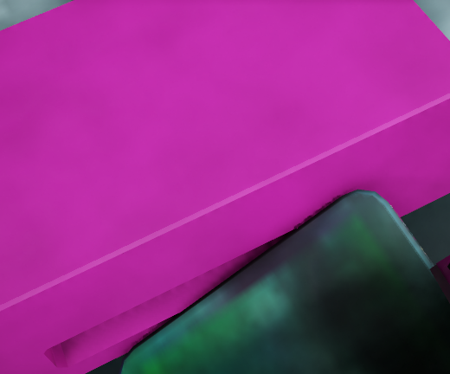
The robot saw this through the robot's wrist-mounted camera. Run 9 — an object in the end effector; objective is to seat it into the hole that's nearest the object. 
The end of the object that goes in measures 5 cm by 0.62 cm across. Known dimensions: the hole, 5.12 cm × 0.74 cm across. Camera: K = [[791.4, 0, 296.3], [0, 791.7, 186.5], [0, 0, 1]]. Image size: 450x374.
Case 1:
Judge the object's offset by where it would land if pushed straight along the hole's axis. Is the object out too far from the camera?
Yes
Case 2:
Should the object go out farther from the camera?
No
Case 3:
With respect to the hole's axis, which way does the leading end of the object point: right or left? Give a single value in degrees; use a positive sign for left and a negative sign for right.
3
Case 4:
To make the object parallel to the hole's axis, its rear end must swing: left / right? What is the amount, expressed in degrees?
3 degrees left
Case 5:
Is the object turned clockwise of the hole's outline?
No.
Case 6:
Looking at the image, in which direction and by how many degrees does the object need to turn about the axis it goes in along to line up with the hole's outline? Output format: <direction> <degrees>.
clockwise 19
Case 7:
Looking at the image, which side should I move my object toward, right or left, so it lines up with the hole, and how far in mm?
Left, 5.2 mm
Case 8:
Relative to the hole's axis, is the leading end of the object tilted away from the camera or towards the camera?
Towards
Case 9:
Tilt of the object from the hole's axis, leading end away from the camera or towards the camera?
Towards
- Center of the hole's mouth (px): [208, 284]
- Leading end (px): [242, 275]
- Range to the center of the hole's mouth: 12.3 cm
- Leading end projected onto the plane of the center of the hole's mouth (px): [240, 272]
